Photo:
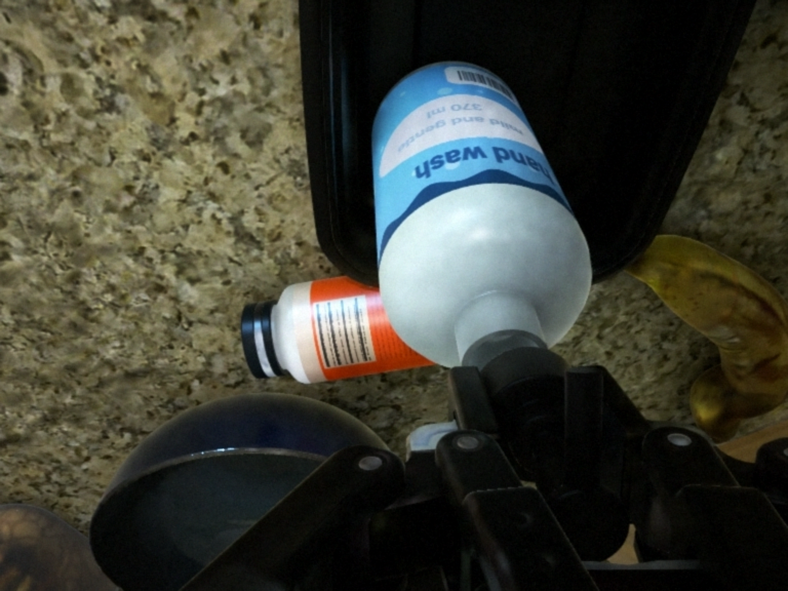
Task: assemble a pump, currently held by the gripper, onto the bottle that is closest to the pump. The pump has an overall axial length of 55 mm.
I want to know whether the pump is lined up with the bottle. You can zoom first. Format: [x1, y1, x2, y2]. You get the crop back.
[330, 191, 730, 591]
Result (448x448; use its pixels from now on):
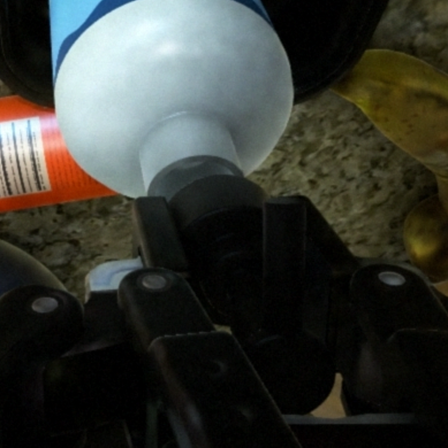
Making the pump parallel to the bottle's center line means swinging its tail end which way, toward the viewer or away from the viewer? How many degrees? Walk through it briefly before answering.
If it were straight, the pump would be seen about 49° from end-on
It's seen about 27° from end-on
Its tail end leans 49 - 27 = 22° toward the viewer, so its leading end points away from the viewer
Answer: 22 degrees away
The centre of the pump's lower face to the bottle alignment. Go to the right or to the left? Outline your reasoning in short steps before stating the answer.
Leading end at (219, 229), bottle at (196, 192)
Gap along the axis ≈ 12.8 mm
Pushed straight on, it lands at (207, 190)
Its miss has a component of 11.6 px to the right
Scale that way ≈ 4.17 px/mm
Offset = 11.6 / 4.17 = 2.8 mm
Answer: Left
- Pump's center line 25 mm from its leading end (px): (243, 284)
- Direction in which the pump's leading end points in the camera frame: [0.00, -0.28, 0.96]
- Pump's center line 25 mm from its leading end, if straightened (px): (245, 320)
